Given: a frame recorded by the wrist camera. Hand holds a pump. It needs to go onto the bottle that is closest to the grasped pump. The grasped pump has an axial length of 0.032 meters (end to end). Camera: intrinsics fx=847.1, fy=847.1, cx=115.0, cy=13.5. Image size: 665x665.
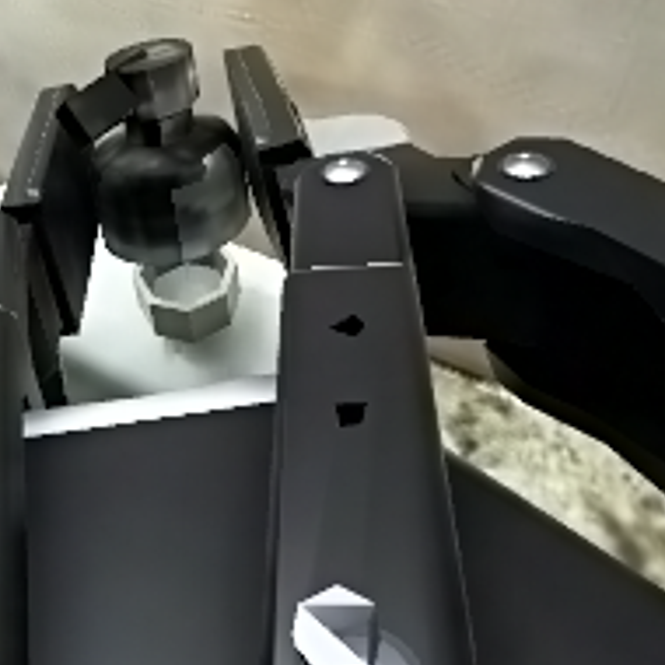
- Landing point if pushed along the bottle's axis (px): (192, 305)
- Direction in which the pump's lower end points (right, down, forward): [0.17, 0.95, 0.27]
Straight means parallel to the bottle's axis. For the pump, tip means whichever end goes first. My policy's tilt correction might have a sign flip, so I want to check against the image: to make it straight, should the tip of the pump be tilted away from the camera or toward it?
The tip should be tilted away from the camera.
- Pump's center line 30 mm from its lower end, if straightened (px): (149, 80)
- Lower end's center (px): (177, 224)
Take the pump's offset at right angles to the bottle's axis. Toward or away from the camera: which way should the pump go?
Away from the camera
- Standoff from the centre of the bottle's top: 20.5 mm
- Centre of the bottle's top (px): (183, 267)
